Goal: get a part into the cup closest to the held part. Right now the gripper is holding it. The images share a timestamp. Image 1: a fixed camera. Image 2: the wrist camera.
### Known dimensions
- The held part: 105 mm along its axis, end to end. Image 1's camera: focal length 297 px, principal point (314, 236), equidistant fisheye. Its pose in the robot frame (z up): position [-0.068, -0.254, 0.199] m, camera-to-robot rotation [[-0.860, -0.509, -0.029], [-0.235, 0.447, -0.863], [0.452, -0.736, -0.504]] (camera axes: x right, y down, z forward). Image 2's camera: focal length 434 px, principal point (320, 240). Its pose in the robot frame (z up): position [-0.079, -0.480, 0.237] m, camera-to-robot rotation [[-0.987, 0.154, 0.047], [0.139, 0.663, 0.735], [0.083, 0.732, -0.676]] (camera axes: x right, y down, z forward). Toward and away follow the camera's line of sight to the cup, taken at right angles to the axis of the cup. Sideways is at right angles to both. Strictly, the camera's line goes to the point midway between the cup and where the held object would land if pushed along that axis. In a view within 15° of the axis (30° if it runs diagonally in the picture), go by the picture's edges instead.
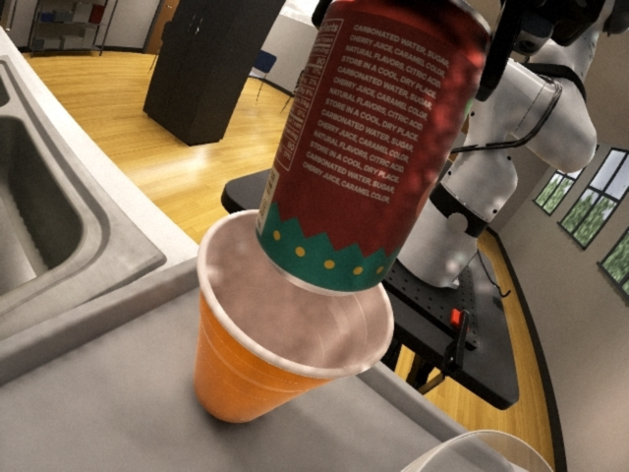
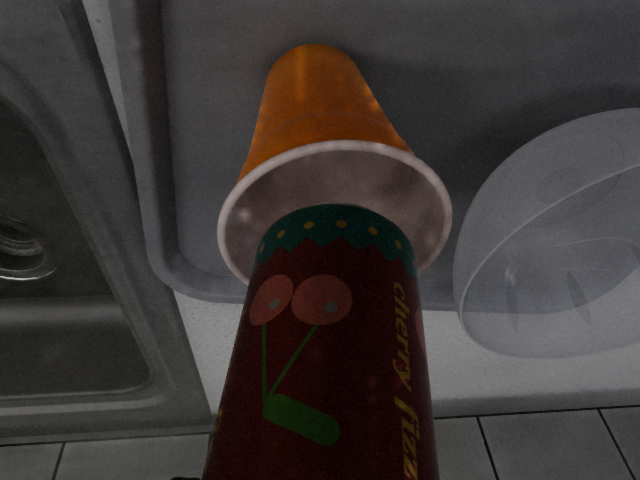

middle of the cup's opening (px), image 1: (306, 276)
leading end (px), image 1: (316, 258)
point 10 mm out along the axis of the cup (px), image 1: (317, 260)
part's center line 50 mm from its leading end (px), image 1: (363, 147)
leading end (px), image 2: (336, 247)
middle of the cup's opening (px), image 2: (336, 241)
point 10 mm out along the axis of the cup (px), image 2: (338, 260)
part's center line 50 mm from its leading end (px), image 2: (328, 371)
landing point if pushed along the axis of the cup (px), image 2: (334, 233)
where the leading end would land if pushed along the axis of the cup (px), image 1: (309, 270)
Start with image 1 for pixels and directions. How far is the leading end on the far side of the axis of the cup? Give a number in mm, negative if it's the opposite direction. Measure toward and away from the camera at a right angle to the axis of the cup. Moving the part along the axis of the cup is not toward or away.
4.5
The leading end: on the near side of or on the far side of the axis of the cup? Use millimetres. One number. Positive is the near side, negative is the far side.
-4.5
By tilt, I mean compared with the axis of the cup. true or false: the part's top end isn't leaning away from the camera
false
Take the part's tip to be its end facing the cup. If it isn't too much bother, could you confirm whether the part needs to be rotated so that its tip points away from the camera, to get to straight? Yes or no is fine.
Yes
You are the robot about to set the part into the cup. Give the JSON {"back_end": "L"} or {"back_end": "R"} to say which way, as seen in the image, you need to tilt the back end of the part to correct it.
{"back_end": "R"}
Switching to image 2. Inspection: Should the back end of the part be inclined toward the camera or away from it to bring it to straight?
The back end should be inclined 3° away from the camera.
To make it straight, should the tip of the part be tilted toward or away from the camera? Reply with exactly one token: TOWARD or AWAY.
TOWARD
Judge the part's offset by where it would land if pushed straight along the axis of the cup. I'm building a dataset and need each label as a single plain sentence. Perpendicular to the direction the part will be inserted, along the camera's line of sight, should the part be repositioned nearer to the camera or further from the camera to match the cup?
It should be repositioned further from the camera.
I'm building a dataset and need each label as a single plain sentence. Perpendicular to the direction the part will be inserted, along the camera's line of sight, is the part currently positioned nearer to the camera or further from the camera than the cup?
It is positioned nearer to the camera.
